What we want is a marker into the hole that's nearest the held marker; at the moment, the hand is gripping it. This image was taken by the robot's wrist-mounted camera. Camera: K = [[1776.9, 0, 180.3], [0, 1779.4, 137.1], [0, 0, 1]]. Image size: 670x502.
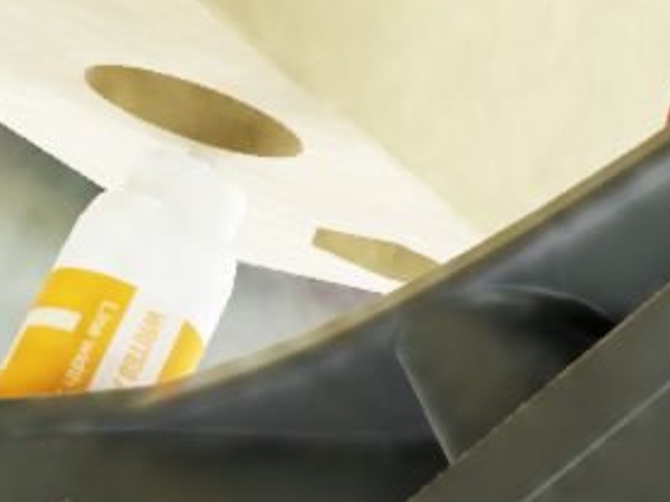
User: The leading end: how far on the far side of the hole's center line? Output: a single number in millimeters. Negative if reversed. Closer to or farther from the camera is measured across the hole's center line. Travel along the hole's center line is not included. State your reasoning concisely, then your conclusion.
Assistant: Leading end at (206,150), hole at (192,113)
Gap along the axis ≈ 0.8 mm
Pushed straight in, it lands at (209,144)
Its miss has a component of 23.7 px to the far side
Scale that way ≈ 2.28 px/mm
Offset = 23.7 / 2.28 = 10.4 mm
Final answer: 10.4

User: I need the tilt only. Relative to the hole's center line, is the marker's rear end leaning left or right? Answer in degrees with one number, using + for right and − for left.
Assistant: -7

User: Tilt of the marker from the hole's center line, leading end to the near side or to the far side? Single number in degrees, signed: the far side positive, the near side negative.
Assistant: 12

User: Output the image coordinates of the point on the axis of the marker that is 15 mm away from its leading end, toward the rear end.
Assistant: (146,272)

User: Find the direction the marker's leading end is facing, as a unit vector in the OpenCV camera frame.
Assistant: [0.41, -0.81, 0.42]

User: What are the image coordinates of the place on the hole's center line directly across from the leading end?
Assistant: (190,120)
